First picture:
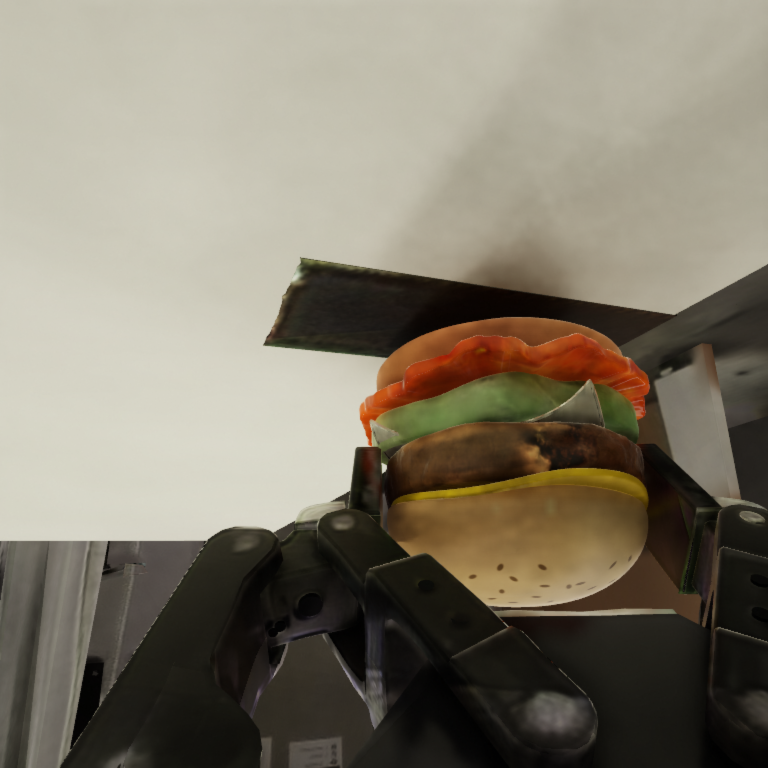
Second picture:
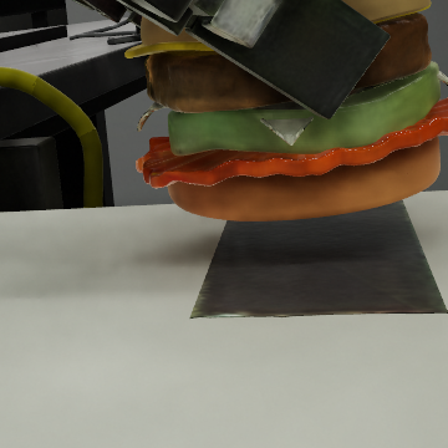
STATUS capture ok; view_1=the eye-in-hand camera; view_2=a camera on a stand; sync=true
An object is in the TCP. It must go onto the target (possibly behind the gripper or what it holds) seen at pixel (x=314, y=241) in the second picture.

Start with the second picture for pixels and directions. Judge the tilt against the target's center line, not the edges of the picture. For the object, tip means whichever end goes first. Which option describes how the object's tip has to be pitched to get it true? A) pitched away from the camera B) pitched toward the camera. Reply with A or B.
B
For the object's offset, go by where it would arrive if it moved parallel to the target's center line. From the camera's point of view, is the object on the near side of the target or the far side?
The far side.
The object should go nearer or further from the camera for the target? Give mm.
Nearer, 5.2 mm.
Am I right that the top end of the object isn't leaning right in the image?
Yes
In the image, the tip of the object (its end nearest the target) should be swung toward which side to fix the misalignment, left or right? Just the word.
left
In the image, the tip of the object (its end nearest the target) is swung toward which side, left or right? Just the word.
right
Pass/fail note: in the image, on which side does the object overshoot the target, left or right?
Left
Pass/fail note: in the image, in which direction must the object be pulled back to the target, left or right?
Right
